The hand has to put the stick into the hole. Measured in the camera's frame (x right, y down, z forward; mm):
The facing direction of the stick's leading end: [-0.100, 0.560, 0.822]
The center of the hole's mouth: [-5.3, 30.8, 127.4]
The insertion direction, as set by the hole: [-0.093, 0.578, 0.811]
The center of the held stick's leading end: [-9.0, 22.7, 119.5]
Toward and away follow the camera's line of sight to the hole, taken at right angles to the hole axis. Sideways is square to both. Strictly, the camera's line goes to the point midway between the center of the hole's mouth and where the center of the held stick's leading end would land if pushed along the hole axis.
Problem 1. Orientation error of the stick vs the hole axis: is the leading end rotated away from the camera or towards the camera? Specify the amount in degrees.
1° away
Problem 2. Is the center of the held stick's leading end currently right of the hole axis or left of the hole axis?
Left
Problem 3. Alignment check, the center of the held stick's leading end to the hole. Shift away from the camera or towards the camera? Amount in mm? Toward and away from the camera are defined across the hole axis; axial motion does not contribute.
2 mm towards
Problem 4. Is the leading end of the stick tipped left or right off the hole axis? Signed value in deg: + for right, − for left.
0
